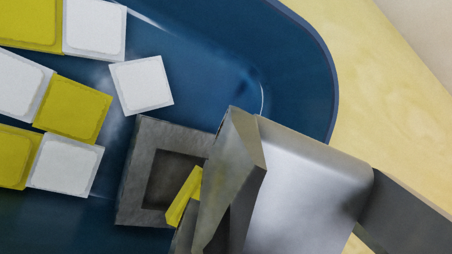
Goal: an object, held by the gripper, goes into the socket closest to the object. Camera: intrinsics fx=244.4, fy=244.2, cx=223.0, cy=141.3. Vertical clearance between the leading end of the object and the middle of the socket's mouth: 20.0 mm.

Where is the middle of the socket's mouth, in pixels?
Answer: [178, 183]
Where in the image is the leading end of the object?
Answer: [204, 201]
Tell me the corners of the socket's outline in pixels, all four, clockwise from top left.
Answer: [156, 147], [213, 159], [198, 214], [140, 208]
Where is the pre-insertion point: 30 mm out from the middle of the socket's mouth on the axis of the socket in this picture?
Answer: [193, 200]
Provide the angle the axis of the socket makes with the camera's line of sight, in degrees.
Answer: 22
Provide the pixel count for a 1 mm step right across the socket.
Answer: 1.6
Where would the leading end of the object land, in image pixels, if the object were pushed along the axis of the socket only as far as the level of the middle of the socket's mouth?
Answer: [193, 189]
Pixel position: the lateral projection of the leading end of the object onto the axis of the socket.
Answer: [187, 194]
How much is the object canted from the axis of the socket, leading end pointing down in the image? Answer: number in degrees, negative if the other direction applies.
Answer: -4
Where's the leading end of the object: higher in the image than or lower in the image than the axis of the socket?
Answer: Lower
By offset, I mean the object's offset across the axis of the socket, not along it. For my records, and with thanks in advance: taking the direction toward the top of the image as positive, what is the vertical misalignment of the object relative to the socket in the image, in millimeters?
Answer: -6 mm
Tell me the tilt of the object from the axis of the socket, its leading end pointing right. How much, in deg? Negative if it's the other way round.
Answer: 5
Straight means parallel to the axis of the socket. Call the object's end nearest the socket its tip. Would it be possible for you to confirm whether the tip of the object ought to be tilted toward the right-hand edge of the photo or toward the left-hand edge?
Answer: It ought to be tilted toward the left-hand edge.
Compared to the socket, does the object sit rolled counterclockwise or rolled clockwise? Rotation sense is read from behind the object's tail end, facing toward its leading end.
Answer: Clockwise
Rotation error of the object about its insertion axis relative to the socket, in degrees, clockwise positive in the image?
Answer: +16
